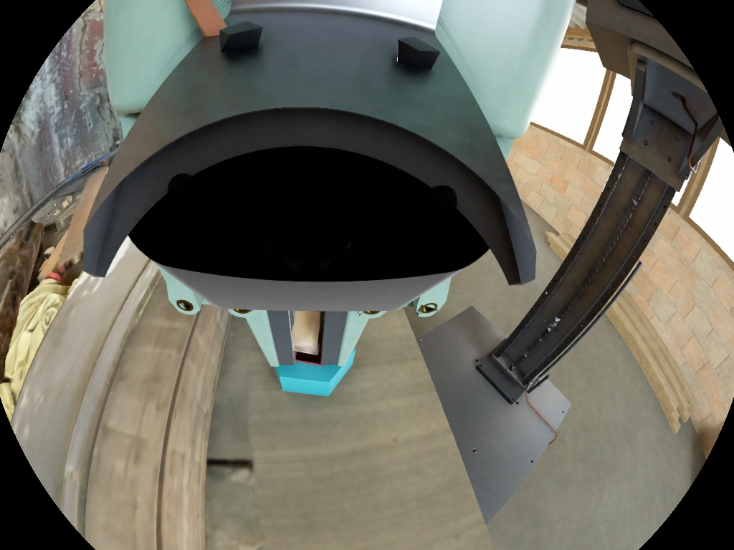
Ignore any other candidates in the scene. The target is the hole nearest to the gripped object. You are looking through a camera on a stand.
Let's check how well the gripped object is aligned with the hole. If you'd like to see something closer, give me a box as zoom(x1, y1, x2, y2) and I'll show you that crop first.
zoom(250, 300, 350, 400)
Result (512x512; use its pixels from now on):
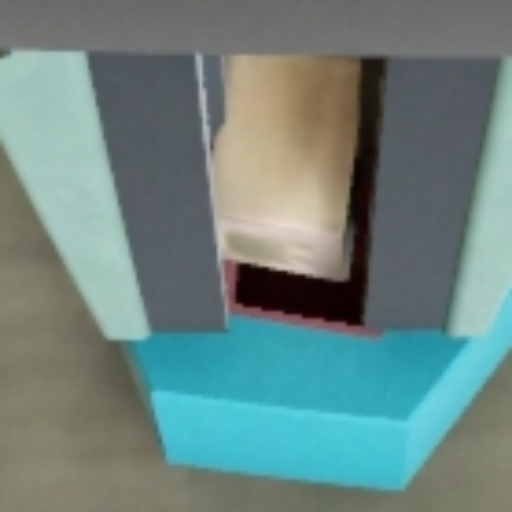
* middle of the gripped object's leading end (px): [288, 182]
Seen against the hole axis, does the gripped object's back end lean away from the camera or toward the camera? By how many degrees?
toward, 12 degrees
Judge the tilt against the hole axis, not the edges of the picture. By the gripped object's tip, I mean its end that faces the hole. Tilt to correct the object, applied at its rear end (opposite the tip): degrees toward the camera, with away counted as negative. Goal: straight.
-12°
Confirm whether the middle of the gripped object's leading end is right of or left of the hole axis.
left
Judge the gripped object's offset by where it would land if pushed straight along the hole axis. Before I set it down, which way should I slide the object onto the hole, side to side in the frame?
Right
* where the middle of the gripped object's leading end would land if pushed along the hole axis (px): [288, 196]
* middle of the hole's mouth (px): [305, 227]
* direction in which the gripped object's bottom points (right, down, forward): [-0.19, 0.59, 0.79]
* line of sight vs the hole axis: 33 degrees
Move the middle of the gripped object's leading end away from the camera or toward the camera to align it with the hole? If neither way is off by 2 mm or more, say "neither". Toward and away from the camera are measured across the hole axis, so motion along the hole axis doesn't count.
toward
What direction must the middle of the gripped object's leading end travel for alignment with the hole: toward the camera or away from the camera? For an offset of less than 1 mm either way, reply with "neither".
toward
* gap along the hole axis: 2.5 mm
